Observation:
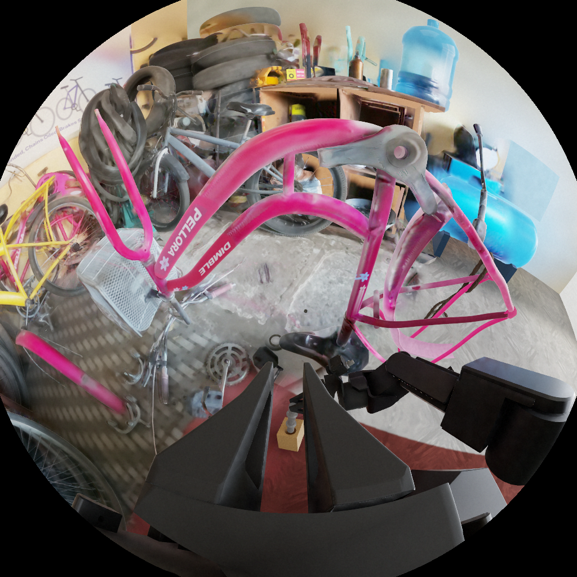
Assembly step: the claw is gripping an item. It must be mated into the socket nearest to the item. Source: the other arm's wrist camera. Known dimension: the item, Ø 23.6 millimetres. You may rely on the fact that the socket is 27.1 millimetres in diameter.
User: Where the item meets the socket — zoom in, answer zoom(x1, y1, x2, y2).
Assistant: zoom(230, 380, 330, 480)
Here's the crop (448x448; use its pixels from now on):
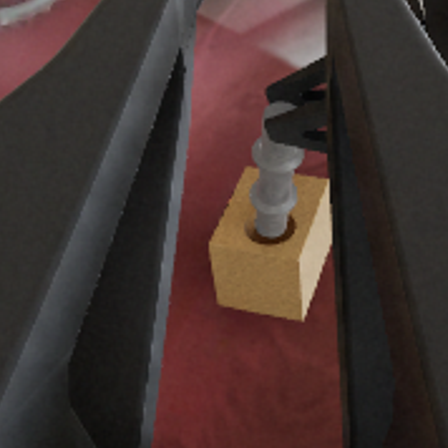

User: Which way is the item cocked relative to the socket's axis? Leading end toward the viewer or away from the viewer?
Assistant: Away

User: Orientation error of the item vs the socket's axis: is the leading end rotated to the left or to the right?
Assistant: Left

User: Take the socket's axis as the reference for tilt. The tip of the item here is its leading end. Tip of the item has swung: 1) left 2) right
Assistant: 1

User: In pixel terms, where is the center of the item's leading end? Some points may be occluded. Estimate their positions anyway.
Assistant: (270, 225)

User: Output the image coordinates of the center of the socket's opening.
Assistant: (269, 226)

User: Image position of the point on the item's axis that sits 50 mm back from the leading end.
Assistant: (275, 177)

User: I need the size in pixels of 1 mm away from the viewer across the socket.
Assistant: 1.3

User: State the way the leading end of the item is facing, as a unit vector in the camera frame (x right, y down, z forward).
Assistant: [-0.04, 0.92, 0.39]

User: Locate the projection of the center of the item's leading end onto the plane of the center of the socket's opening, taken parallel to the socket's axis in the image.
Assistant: (271, 232)
